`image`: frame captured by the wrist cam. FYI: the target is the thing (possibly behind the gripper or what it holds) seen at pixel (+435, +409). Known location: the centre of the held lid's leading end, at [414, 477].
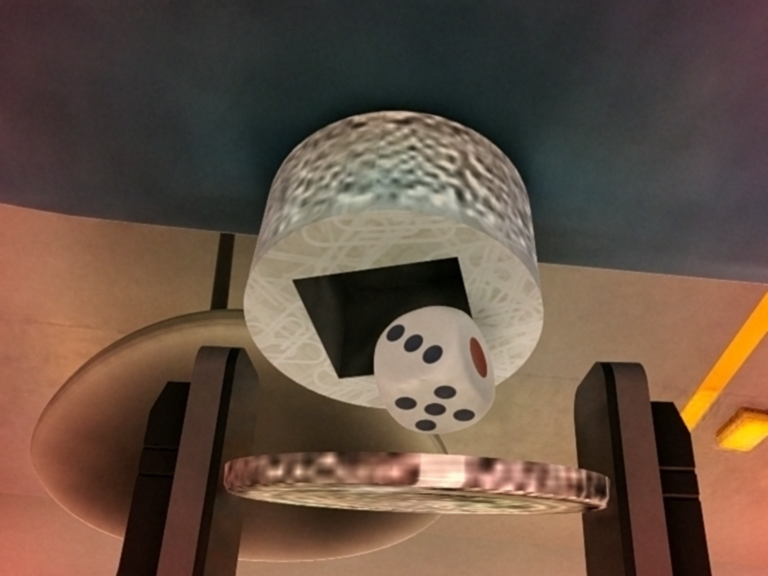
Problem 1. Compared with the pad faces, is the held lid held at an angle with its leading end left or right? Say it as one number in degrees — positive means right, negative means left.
0
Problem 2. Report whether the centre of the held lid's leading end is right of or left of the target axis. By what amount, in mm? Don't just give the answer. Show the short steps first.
Leading end at [414, 477], target at [435, 409]
Gap along the axis ≈ 15.2 mm
Pushed straight on, it lands at [416, 398]
Its miss has a component of 18.6 px left
Scale that way ≈ 5.7 px/mm
Offset = 18.6 / 5.7 = 3.3 mm
Answer: left, 3.3 mm
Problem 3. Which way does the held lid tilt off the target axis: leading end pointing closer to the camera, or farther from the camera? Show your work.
If it were straight, the held lid would be seen about 61° from end-on
It's seen about 85° from end-on
Its rear end leans 85 - 61 = 24° farther from the camera, so its leading end points closer to the camera
Answer: closer
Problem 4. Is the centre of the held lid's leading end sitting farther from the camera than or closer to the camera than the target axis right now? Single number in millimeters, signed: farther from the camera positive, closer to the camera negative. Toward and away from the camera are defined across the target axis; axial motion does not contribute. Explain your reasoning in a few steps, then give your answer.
Leading end at [414, 477], target at [435, 409]
Gap along the axis ≈ 15.2 mm
Pushed straight on, it lands at [416, 398]
Its miss has a component of 10.5 px closer to the camera
Scale that way ≈ 3.28 px/mm
Offset = 10.5 / 3.28 = 3.2 mm
Answer: -3.2
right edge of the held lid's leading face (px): [604, 484]
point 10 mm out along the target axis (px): [435, 459]
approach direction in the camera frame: [0.05, -0.72, 0.69]
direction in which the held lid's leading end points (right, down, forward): [0.04, -0.94, 0.34]
